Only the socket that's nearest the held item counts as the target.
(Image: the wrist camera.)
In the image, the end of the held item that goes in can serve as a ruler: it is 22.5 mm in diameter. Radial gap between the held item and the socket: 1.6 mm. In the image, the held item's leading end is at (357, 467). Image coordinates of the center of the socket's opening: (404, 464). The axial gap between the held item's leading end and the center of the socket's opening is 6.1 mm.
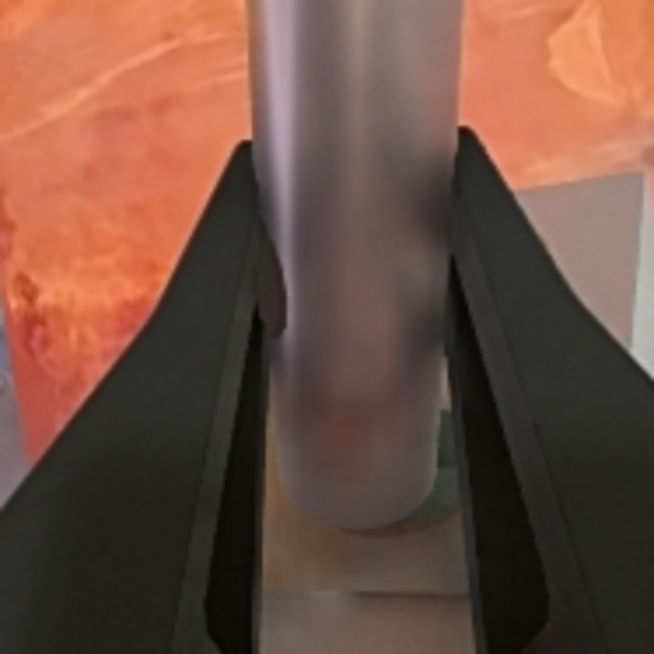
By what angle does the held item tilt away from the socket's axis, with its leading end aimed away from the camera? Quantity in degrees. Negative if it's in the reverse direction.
13
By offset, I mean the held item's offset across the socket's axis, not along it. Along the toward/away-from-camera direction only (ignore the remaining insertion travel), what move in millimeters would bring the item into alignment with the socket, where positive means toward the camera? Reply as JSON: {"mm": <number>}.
{"mm": -4}
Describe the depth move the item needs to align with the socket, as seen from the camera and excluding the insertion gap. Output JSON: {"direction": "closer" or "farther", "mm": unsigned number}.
{"direction": "farther", "mm": 4}
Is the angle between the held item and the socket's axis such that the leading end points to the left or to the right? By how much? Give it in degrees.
15° left
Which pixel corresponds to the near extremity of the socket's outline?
(429, 516)
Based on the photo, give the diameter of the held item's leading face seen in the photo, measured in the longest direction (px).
156
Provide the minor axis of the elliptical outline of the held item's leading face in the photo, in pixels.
116
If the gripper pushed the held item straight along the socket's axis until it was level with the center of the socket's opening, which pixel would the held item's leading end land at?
(370, 496)
